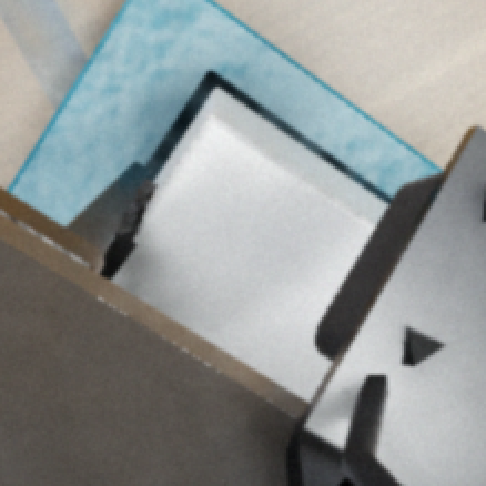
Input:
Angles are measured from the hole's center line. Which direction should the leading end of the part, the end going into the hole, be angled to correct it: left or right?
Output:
left
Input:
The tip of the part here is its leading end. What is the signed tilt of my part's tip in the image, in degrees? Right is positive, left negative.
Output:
3°
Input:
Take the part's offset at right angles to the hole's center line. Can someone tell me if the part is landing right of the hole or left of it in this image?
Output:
It's landing right of it.
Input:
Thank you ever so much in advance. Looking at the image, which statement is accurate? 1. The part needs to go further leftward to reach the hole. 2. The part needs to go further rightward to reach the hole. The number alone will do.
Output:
1
